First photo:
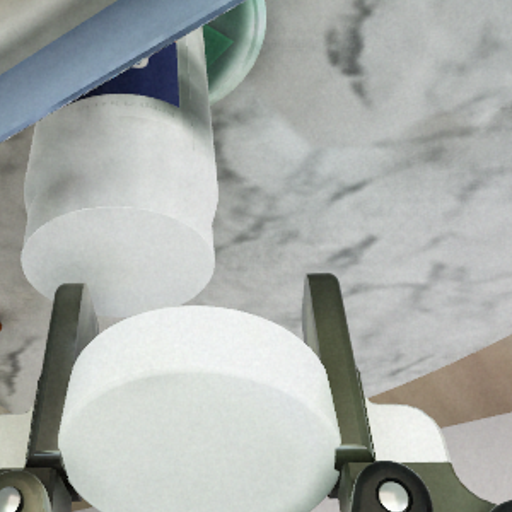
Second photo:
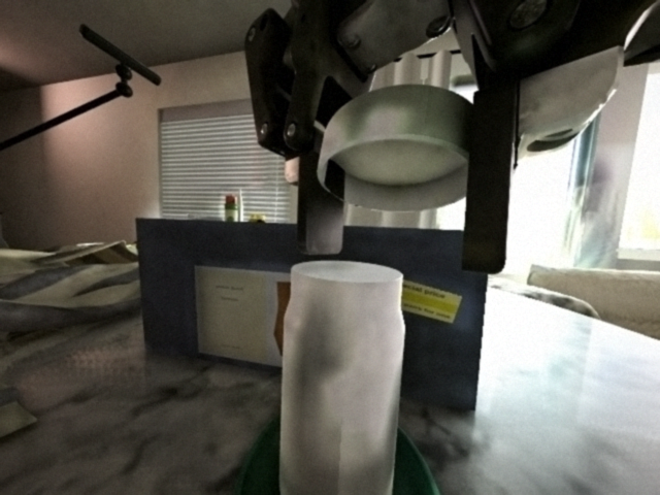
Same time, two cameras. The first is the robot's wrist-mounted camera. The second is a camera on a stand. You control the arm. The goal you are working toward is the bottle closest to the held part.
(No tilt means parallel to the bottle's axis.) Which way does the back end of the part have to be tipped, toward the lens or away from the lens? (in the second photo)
Toward the lens
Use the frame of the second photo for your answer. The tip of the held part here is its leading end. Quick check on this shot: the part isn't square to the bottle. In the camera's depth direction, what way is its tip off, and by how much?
Toward the camera, 13°
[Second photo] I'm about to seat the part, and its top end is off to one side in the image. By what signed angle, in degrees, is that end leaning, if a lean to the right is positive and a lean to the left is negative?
5°
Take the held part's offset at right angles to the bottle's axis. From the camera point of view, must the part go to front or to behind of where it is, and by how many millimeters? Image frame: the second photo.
To behind, 8.9 mm
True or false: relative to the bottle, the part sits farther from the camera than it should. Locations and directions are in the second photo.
False
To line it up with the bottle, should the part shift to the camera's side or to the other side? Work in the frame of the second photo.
the other side
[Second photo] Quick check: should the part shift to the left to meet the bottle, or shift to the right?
It should shift to the left.
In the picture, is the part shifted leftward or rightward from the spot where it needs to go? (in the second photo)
It's shifted rightward.
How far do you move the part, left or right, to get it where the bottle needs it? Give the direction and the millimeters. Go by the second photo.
13.9 mm left
